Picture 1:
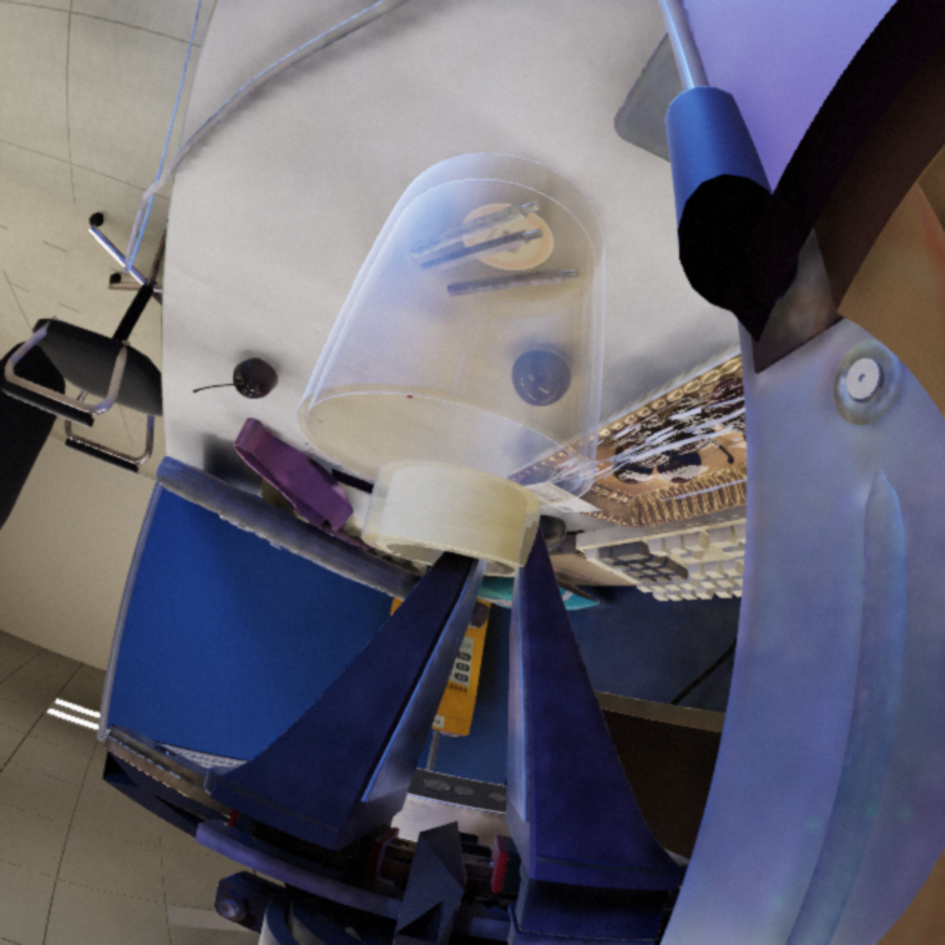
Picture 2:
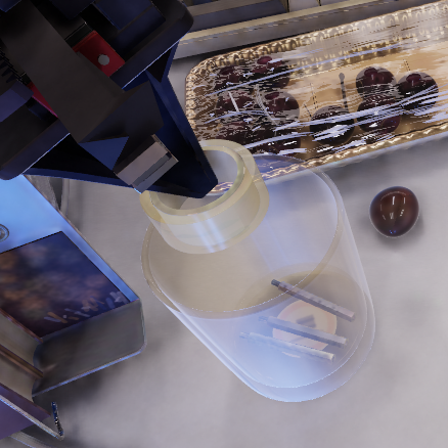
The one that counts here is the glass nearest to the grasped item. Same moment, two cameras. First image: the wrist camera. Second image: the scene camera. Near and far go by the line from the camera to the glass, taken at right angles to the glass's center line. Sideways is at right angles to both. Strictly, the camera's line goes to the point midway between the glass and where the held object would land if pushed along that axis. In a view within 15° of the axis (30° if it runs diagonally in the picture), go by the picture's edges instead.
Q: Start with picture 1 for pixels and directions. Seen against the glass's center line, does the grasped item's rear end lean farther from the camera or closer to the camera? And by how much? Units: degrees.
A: 1° farther
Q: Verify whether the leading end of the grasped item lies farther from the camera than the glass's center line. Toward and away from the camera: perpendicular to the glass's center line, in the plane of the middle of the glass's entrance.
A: No
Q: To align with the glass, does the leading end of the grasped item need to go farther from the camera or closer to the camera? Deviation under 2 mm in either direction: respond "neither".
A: Farther
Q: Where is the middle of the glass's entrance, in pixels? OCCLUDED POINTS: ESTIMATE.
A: (441, 461)
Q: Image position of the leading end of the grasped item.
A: (459, 491)
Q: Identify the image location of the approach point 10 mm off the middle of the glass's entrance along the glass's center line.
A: (433, 497)
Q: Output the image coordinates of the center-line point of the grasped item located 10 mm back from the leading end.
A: (450, 530)
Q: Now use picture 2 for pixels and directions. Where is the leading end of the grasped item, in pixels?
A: (215, 210)
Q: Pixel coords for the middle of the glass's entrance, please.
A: (243, 226)
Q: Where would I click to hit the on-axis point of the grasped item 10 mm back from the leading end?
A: (205, 192)
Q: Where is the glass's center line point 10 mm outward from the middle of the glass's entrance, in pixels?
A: (234, 210)
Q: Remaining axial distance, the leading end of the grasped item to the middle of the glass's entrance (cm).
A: 0.86 cm
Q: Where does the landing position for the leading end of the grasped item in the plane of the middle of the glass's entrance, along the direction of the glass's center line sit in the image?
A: (223, 224)
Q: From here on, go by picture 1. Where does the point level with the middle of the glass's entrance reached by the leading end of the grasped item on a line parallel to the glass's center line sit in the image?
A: (466, 459)
